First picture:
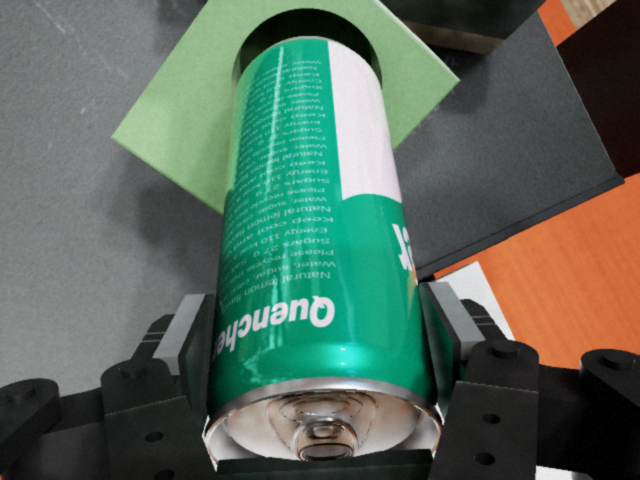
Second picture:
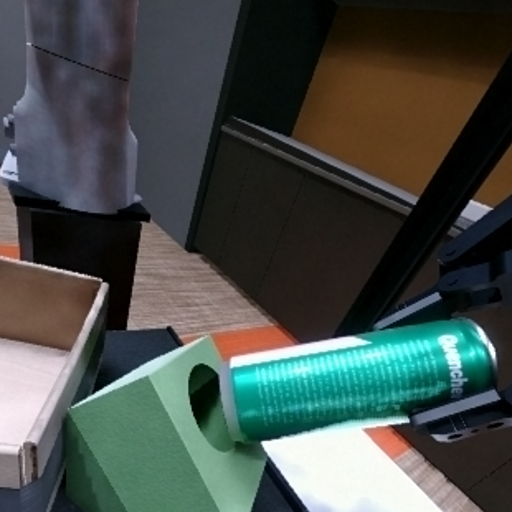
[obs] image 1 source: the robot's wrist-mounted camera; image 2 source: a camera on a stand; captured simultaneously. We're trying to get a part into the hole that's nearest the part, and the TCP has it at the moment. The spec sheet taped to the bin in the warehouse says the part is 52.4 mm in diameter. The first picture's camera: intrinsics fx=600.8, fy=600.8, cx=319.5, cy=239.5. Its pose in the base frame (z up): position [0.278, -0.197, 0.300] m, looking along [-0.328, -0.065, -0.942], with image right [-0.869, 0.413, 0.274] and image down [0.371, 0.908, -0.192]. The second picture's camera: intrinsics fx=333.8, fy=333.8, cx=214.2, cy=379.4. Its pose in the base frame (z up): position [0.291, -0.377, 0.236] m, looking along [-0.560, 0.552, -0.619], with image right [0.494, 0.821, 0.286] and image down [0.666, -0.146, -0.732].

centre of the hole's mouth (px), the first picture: (307, 88)
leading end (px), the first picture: (308, 93)
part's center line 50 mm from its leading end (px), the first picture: (312, 187)
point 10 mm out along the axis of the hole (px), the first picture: (307, 95)
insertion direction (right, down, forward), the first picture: [-0.03, -0.48, 0.88]
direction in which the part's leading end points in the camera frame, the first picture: [-0.04, -0.74, 0.67]
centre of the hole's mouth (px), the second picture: (215, 406)
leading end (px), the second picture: (226, 402)
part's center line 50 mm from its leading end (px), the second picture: (311, 388)
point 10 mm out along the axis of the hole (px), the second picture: (229, 401)
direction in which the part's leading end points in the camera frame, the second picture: [-0.97, 0.16, 0.16]
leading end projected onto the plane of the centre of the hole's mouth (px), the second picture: (214, 406)
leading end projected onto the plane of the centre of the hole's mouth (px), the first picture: (307, 87)

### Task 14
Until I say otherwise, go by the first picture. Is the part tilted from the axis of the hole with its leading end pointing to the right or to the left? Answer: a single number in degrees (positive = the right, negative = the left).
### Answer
0

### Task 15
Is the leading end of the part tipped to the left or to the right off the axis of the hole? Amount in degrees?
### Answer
0 deg

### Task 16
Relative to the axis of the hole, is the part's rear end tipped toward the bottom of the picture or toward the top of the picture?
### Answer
down

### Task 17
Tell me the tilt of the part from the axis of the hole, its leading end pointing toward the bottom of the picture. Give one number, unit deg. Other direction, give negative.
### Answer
-19

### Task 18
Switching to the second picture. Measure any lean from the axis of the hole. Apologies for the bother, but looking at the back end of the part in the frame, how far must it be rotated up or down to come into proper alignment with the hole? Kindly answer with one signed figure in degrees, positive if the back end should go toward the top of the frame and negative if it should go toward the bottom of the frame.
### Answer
+10°

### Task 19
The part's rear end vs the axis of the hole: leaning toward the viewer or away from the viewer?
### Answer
away

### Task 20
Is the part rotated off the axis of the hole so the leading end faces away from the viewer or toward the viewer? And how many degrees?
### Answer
toward, 17 deg
